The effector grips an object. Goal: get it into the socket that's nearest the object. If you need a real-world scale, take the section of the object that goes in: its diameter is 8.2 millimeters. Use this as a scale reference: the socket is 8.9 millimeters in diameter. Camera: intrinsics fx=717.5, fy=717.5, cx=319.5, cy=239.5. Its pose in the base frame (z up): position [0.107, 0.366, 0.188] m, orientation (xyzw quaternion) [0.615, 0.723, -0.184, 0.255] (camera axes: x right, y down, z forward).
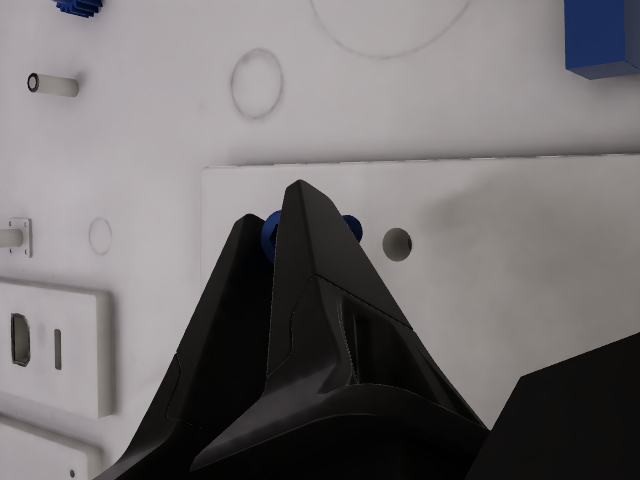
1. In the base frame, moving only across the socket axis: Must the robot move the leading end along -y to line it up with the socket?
no
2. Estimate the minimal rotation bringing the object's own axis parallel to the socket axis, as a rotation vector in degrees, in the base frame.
[5, -1, 0]
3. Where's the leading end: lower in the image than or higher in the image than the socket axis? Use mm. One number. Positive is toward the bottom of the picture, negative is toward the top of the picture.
-4
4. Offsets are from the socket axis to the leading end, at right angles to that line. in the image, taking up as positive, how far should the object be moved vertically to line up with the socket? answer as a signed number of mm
-4 mm
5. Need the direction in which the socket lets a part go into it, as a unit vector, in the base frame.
[0.00, 0.00, -1.00]
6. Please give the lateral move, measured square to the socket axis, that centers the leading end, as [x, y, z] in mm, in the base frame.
[4.3, 1.4, 0.0]
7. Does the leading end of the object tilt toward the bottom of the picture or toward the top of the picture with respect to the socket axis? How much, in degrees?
up, 2°
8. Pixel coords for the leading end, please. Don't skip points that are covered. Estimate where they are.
[348, 231]
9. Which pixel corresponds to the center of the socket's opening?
[396, 244]
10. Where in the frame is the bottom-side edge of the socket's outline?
[398, 261]
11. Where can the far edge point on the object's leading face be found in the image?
[334, 232]
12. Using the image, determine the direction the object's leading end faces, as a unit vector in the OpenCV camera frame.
[0.53, -0.07, 0.84]
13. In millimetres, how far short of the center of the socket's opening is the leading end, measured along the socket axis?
22 mm
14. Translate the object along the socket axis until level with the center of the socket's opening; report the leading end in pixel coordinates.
[394, 228]
